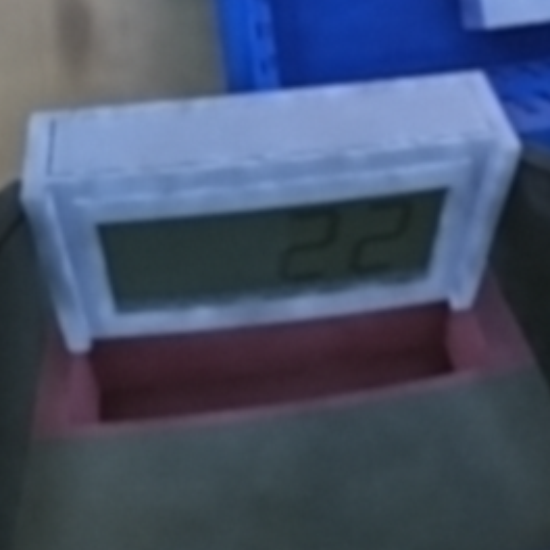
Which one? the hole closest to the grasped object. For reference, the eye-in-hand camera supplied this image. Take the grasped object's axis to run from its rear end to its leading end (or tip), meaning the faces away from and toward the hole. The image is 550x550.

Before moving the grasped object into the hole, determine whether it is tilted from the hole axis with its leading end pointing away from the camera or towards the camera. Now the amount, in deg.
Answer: Away, 5.0 deg
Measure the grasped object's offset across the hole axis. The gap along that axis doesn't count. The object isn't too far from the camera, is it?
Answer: Yes, it is.
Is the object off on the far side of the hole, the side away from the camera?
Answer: Yes
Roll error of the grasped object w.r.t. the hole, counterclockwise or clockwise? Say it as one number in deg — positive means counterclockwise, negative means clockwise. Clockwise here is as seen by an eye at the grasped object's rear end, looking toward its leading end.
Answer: 0.2
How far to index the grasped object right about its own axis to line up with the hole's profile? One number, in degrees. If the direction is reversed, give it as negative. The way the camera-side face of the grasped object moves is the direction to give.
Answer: -0.2
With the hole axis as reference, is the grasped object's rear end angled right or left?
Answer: Right
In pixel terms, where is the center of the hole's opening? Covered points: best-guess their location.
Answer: (275, 349)
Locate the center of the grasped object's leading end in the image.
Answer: (268, 294)
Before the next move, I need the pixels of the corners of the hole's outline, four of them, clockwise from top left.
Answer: (74, 323), (456, 269), (493, 364), (68, 425)
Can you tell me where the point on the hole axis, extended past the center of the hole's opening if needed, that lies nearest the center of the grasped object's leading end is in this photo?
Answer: (272, 310)
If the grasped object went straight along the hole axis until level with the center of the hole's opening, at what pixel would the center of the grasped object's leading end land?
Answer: (272, 334)
